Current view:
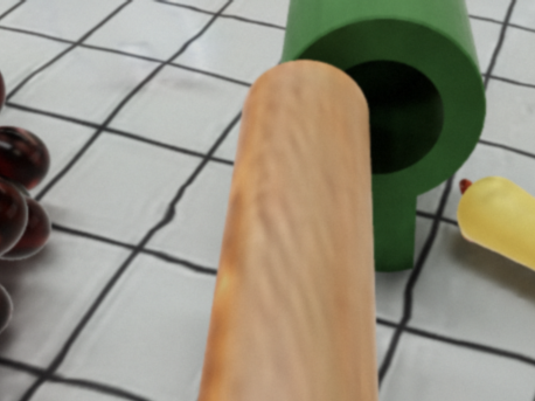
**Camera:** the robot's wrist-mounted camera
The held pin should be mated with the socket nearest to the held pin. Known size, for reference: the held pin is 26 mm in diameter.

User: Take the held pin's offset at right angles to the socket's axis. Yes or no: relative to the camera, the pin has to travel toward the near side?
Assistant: No
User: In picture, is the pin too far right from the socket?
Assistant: No
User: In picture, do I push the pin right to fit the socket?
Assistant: Yes
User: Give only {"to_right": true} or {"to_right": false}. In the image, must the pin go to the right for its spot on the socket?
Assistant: {"to_right": true}
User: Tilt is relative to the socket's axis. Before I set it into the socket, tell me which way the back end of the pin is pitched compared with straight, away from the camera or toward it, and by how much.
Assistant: Away from the camera by 2°
